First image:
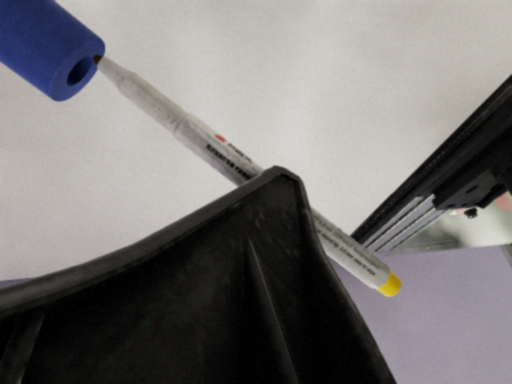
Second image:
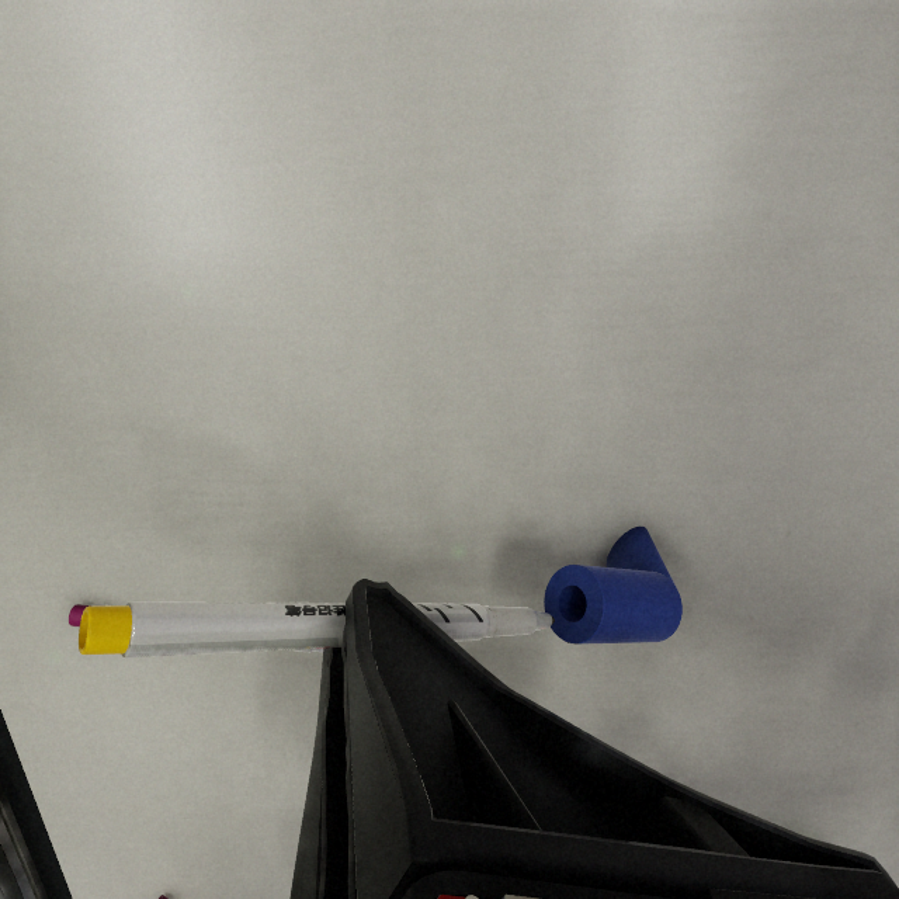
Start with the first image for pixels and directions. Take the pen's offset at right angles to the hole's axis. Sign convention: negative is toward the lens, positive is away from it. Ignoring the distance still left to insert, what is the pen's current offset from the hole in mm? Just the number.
-4.9
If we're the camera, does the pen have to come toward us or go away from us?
away from us
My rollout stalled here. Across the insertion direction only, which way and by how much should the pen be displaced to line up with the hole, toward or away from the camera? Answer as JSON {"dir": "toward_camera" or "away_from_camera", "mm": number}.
{"dir": "away_from_camera", "mm": 4.9}
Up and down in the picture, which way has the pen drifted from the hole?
Up
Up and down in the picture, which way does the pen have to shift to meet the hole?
Down
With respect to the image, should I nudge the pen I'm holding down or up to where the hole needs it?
down
